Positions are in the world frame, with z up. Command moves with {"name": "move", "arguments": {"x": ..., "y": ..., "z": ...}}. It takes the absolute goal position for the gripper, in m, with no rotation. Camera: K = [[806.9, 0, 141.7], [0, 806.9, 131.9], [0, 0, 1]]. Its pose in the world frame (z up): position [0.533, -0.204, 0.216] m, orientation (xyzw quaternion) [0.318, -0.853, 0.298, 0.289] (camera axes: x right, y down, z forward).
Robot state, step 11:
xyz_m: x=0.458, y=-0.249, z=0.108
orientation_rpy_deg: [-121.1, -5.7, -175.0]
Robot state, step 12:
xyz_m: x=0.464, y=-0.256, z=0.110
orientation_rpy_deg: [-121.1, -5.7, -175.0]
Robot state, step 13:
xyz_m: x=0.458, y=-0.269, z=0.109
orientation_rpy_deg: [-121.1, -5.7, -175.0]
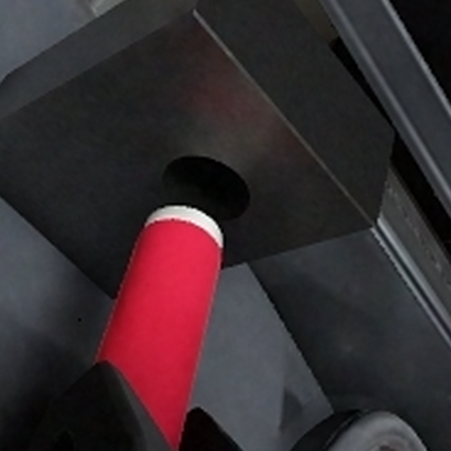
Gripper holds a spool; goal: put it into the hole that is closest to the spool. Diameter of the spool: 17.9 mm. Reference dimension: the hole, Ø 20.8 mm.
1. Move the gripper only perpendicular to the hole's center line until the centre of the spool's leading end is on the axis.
{"name": "move", "arguments": {"x": 0.456, "y": -0.269, "z": 0.108}}
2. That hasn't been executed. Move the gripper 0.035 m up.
{"name": "move", "arguments": {"x": 0.458, "y": -0.269, "z": 0.144}}
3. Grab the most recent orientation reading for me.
[-121.1, -5.7, -175.0]
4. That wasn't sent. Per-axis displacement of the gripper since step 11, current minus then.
x=0.000, y=-0.020, z=0.001
